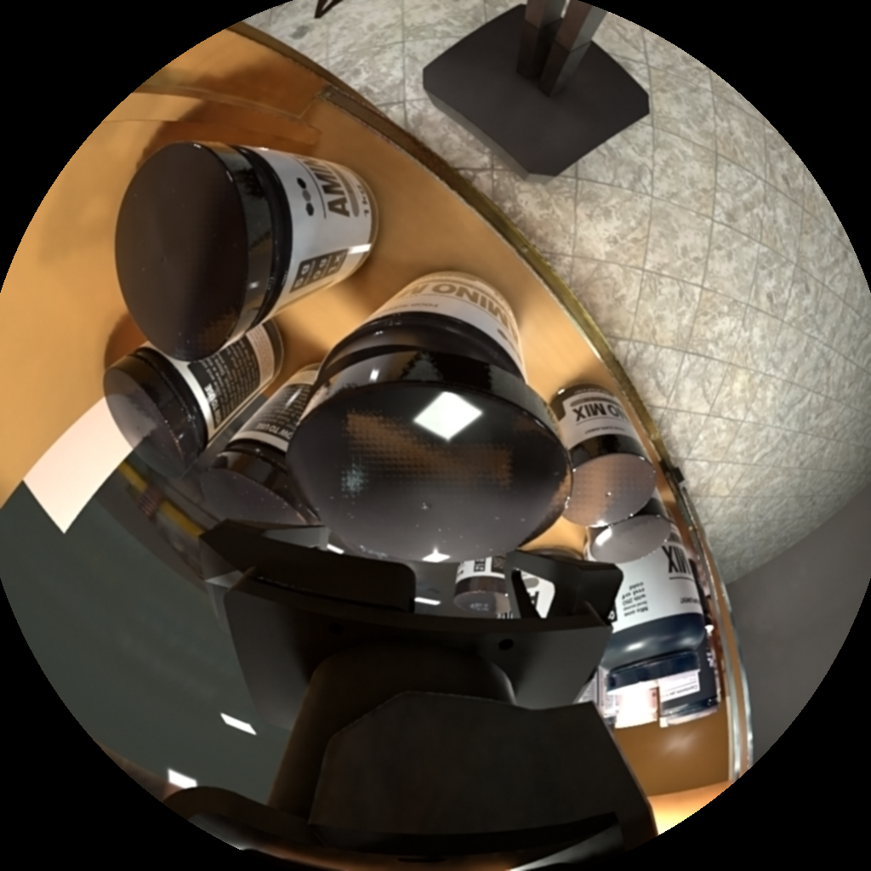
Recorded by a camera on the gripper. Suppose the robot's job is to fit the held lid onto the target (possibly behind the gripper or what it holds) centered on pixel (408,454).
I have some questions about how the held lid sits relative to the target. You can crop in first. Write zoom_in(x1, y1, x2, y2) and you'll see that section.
zoom_in(150, 220, 690, 760)
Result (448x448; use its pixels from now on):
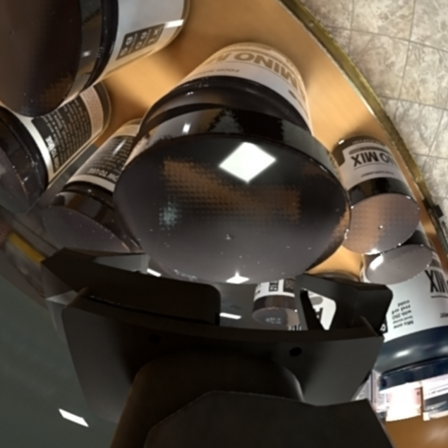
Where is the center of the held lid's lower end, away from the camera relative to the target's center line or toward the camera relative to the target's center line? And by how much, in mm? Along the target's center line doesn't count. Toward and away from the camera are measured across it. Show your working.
Leading end at (232,208), target at (214,194)
Gap along the axis ≈ 10.2 mm
Pushed straight on, it lands at (235,195)
Its miss has a component of 4.5 px toward the camera
Scale that way ≈ 1.23 px/mm
Offset = 4.5 / 1.23 = 3.7 mm
Answer: toward, 3.7 mm
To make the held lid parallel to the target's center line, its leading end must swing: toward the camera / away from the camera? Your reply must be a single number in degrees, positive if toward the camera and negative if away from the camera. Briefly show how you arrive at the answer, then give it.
Leading end at (232,208)
10 mm back along its center line: (230,222)
If it were straight, that would be at (228,221)
The difference has a component of 0.8 px away from the camera
At about 1.24 px/mm, that's 0.8 / 1.24 = 0.6 mm
Its tail end leans asin(0.6 / 10) = 3° that way, so its leading end points toward the camera
Answer: -3
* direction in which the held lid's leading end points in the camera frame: [0.07, -0.69, 0.72]
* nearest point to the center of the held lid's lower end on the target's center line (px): (210,206)
